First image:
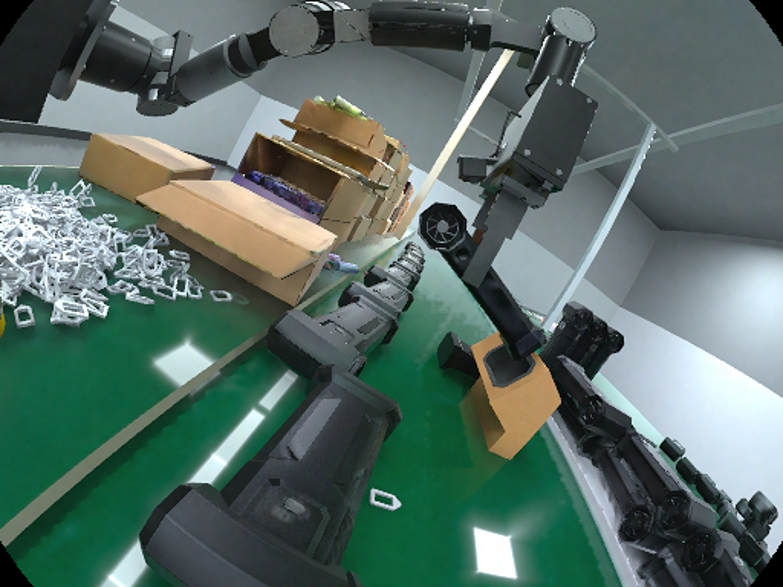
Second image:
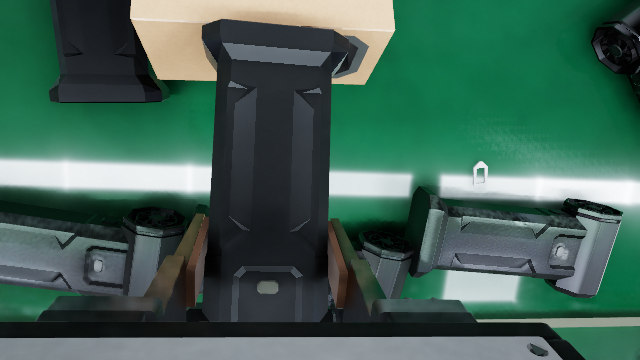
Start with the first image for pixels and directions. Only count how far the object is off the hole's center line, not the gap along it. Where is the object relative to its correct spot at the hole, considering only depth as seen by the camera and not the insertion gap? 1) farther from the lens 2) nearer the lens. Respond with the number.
1
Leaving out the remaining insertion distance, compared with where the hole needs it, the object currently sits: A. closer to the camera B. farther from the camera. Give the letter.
B
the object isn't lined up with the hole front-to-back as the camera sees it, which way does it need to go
forward, toward the camera
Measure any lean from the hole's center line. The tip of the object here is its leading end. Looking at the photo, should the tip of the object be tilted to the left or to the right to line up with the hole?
To the left.
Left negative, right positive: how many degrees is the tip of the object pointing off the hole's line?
8°
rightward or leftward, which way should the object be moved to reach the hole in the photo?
leftward
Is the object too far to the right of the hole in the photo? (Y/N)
Y
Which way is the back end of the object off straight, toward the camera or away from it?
Away from the camera, by 3°.
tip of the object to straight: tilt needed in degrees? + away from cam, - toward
+3°
